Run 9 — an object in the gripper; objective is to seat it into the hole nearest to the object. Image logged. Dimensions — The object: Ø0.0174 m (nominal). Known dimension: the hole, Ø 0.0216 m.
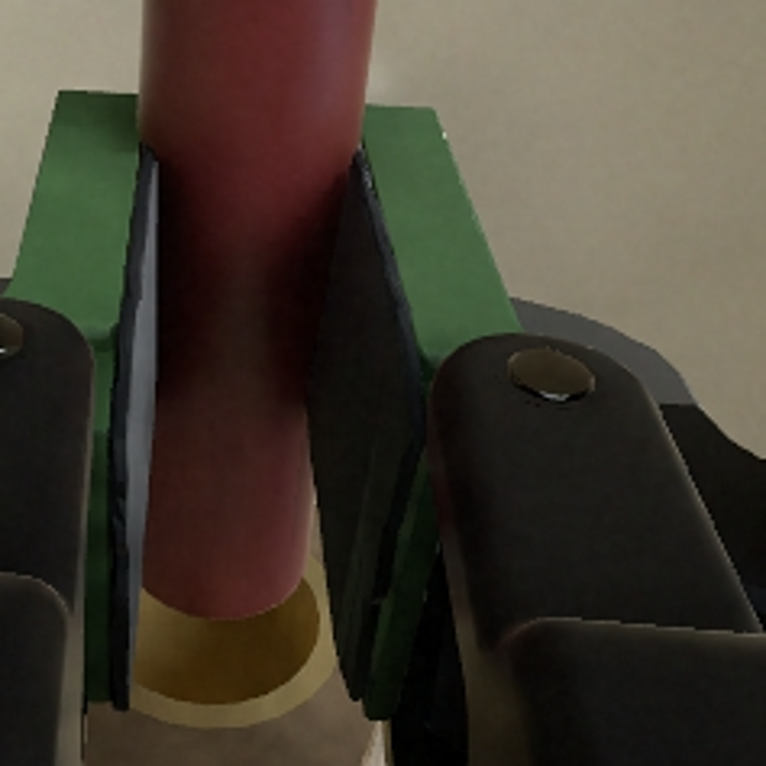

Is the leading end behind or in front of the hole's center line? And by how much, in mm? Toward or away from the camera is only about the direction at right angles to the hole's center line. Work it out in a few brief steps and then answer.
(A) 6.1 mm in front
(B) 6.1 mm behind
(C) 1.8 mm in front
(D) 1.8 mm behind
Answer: Leading end at [215, 552], hole at [207, 610]
Gap along the axis ≈ 5.7 mm
Pushed straight in, it lands at [211, 595]
Its miss has a component of 14.6 px away from the viewer
Scale that way ≈ 7.94 px/mm
Offset = 14.6 / 7.94 = 1.8 mm
Answer: D

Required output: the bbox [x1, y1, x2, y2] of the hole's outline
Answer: [93, 528, 320, 705]

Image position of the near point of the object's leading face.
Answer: [209, 625]

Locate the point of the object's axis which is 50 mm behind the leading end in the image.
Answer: [253, 74]

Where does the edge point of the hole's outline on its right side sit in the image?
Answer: [320, 621]

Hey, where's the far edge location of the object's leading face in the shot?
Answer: [220, 488]

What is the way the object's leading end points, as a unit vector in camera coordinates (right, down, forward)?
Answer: [-0.05, 0.88, 0.47]

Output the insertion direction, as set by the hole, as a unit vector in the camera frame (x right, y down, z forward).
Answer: [-0.05, 0.89, 0.46]

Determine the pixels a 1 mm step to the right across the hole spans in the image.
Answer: 10.4

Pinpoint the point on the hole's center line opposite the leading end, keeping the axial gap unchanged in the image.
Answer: [210, 566]
